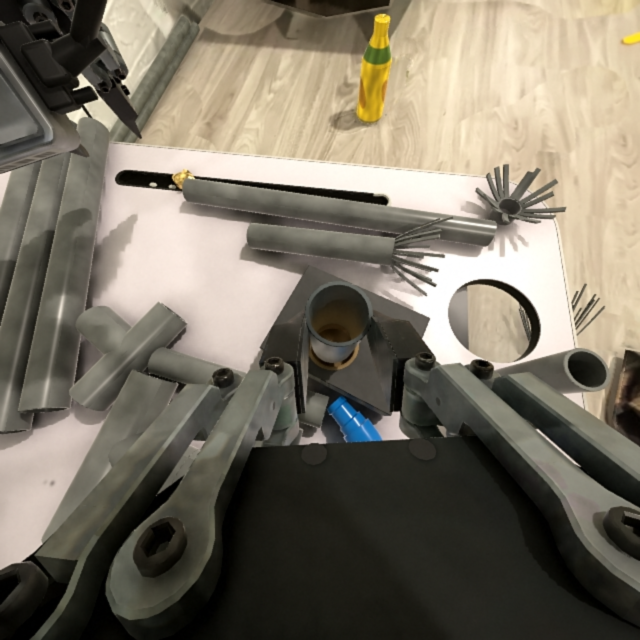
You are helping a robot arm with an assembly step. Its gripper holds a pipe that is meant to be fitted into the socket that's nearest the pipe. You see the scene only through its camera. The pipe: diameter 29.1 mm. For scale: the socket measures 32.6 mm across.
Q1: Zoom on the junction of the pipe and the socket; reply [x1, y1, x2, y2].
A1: [250, 250, 370, 370]
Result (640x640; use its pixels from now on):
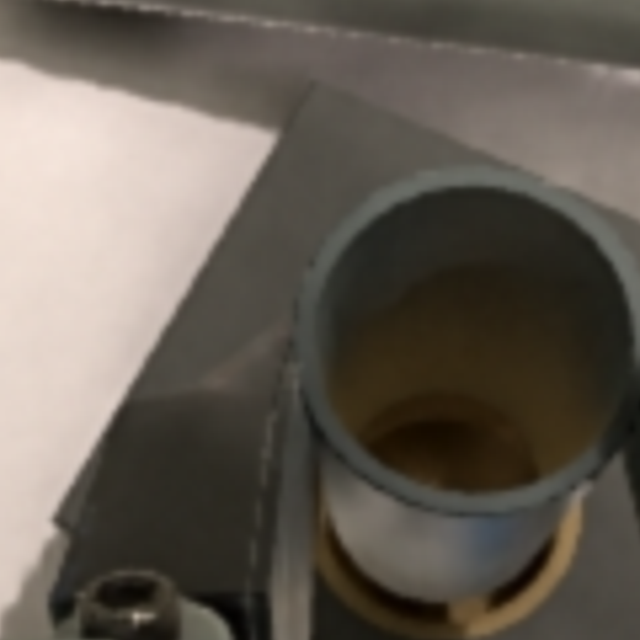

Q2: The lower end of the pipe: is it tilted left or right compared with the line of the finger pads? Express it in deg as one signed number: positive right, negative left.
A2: -0.7

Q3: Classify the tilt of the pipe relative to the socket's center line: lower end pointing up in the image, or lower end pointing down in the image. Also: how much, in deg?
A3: up, 5.2 deg

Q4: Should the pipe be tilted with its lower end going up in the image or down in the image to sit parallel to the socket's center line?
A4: down

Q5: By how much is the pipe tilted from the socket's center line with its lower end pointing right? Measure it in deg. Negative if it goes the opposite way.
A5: -1.0

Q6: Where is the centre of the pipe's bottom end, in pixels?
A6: (441, 488)

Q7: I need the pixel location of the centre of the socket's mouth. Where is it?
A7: (441, 500)

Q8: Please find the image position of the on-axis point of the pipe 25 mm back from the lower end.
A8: (449, 451)

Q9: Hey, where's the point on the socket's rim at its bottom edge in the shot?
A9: (443, 623)

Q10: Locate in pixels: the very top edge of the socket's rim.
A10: (439, 385)

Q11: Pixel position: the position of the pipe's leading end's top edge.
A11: (439, 378)

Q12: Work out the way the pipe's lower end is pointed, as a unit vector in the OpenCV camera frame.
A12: [0.01, 0.24, 0.97]

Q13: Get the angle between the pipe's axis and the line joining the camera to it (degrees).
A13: 9.8 deg

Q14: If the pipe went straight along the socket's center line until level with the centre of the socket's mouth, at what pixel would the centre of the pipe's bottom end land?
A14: (440, 503)

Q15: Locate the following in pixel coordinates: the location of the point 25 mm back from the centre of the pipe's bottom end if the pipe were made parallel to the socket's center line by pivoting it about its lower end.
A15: (444, 431)
